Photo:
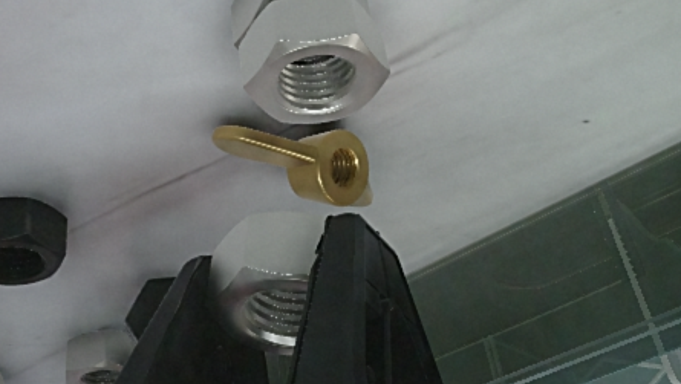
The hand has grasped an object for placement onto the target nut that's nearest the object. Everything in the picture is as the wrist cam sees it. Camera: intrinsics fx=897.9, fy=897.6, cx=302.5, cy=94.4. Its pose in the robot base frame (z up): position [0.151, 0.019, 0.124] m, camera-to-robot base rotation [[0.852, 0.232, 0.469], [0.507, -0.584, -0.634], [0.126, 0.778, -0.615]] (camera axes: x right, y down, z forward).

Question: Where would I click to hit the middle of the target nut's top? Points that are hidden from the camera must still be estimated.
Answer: x=319, y=86
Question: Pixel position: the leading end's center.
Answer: x=294, y=253
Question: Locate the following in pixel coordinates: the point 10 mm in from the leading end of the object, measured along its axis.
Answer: x=289, y=307
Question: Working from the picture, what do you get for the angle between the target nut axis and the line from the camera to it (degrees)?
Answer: 52°
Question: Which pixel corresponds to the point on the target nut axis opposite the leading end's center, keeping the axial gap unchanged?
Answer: x=344, y=229
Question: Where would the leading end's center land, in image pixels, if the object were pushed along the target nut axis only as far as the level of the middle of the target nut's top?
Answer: x=275, y=111
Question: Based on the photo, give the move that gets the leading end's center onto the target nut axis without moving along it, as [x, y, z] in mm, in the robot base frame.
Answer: [3.8, 9.4, 0.0]
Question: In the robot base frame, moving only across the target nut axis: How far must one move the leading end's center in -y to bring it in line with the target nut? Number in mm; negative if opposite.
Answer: -9.4
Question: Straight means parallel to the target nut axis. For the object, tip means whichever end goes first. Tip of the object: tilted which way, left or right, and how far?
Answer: 10° to the right
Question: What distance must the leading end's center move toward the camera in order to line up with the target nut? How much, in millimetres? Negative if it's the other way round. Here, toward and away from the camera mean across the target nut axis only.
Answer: 5.4
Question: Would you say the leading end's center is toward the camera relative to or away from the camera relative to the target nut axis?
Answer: Away
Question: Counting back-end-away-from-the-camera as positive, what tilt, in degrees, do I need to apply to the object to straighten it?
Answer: 8 degrees
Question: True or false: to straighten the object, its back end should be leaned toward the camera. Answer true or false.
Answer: false
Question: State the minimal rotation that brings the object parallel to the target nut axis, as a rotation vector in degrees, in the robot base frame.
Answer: [0, 13, 0]
